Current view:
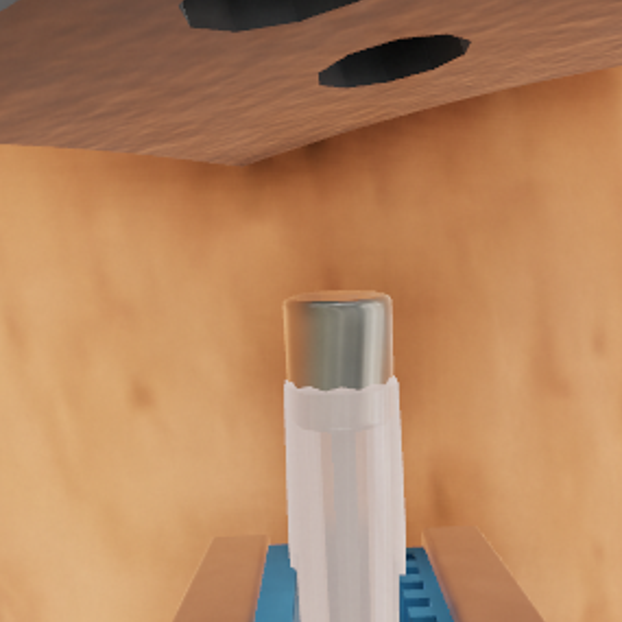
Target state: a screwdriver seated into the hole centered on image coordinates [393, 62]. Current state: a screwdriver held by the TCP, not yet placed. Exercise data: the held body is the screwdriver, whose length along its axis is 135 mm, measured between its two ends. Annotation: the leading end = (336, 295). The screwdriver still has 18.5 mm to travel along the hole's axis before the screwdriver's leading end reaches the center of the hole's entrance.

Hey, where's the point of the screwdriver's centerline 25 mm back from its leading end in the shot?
(348, 566)
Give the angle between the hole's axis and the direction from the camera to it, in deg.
75°
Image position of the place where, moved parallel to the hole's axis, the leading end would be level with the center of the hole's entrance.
(275, 90)
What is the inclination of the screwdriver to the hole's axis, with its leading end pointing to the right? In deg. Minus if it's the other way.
13
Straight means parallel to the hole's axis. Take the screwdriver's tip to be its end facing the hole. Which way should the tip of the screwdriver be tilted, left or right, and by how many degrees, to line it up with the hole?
Left, 13 degrees
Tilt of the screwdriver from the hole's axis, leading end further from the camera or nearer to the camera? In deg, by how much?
nearer, 7°
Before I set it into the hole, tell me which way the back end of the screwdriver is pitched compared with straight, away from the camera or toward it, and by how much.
Away from the camera by 7°
